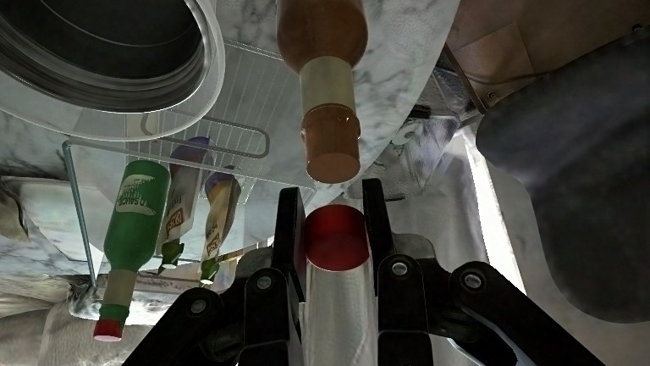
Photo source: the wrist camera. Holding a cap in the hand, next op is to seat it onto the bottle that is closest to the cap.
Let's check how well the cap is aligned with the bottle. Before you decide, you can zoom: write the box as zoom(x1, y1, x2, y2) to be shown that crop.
zoom(230, 90, 420, 280)
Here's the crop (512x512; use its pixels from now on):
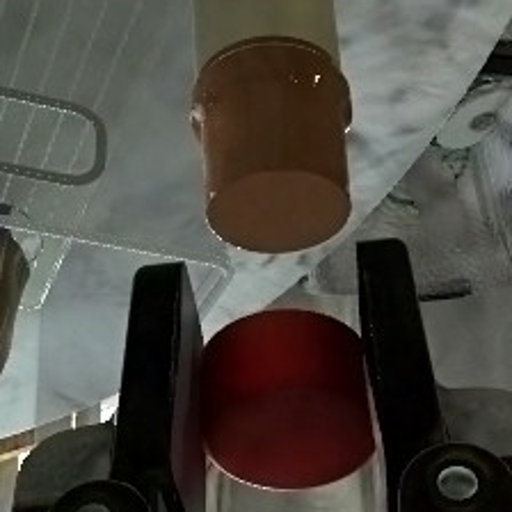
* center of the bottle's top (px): (278, 214)
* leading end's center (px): (284, 368)
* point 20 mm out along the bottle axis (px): (284, 328)
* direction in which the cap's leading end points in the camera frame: [-0.01, -0.71, 0.70]
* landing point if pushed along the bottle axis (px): (276, 212)

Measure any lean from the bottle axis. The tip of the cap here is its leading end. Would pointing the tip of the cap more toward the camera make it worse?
No
